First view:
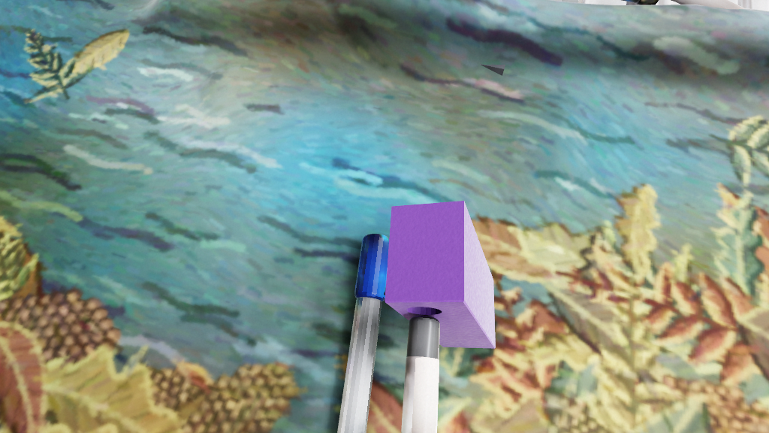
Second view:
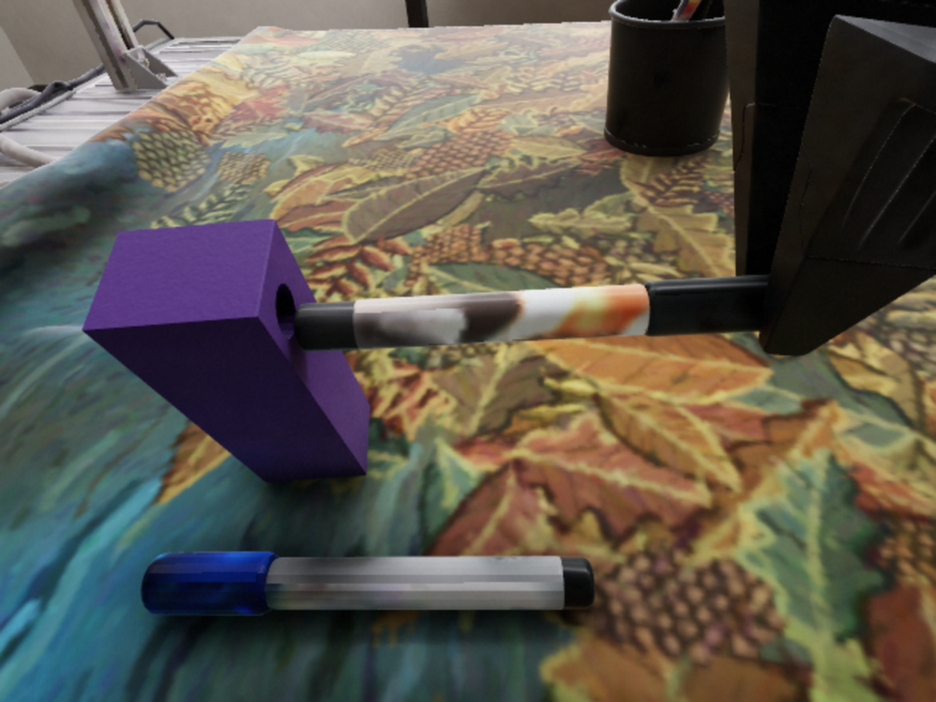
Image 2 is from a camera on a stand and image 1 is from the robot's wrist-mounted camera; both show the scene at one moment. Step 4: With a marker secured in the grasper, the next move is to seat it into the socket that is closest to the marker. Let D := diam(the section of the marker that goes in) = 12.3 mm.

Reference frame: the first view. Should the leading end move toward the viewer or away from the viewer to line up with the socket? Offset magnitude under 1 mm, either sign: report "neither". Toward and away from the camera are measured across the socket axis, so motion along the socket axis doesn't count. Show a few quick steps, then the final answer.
The first view: leading end at (424, 317), socket at (424, 311)
The second view: leading end at (298, 328), socket at (286, 311)
Let g be the gap along the axis, d the offset away from the first view's camera, and s the offset to the right in the first view
s ≈ 0.3 mm
In the first view it looks 2.5 mm out along the axis: 0.98 g + 0.21 d = 2.5
In the second view it looks 4.4 mm across the axis (down is positive): 0.78 d - 0.63 s = 4.4
Solving: g = 1.3 mm, d = 5.9 mm
=> Toward
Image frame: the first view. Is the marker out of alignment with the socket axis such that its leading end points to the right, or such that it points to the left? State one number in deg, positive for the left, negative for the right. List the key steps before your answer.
Leading end at (424, 317)
30 mm back along its center line: (420, 402)
If it were straight, that would be at (421, 402)
The difference has a component of 1.1 px to the left
At about 2.83 px/mm, that's 1.1 / 2.83 = 0.4 mm
Its tail end leans asin(0.4 / 30) = 1° that way, so its leading end points to the right
=> -1
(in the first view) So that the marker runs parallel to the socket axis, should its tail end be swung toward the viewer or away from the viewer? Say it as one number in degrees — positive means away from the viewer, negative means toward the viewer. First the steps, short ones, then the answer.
If it were straight, the marker would be seen about 78° from end-on
It's seen about 79° from end-on
Its tail end leans 79 - 78 = 1° away from the viewer, so its leading end points toward the viewer
=> -1
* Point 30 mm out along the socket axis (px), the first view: (420, 398)
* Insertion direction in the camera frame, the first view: [0.07, -0.91, 0.41]
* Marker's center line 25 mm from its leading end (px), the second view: (399, 322)
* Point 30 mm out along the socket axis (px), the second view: (410, 301)
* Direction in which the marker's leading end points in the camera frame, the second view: [-1.00, 0.05, 0.03]
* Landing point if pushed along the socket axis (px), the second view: (293, 328)
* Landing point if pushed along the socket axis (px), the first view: (424, 314)
